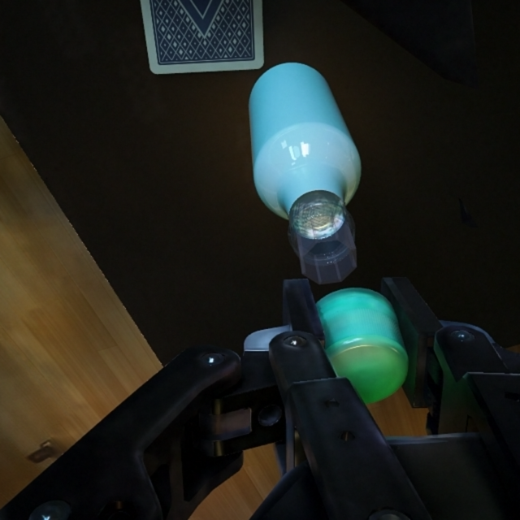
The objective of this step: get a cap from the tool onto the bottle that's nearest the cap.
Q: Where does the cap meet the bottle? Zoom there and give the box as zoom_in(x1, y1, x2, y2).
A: zoom_in(230, 140, 520, 430)
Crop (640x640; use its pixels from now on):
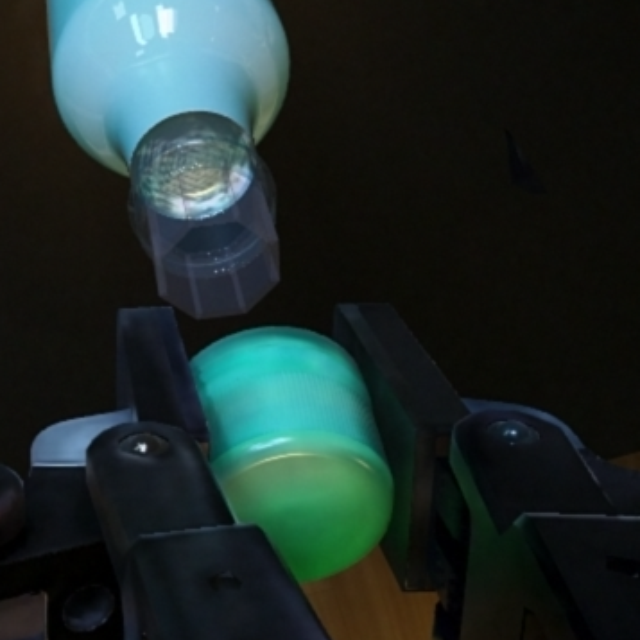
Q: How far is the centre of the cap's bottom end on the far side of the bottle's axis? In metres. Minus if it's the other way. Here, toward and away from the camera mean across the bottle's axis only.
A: -0.0052
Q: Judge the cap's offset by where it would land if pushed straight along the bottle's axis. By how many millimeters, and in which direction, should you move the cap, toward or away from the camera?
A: 5.2 mm away from the camera
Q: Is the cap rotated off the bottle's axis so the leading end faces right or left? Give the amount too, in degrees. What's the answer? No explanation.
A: right, 1 deg
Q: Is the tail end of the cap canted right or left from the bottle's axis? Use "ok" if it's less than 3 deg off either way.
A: ok
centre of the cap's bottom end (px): (265, 403)
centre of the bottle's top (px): (217, 268)
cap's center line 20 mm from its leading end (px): (292, 516)
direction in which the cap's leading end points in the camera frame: [-0.03, -0.57, 0.82]
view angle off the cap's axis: 42 deg
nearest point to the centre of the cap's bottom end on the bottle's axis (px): (258, 434)
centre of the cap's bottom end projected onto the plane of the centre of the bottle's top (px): (223, 239)
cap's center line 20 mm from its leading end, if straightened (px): (295, 517)
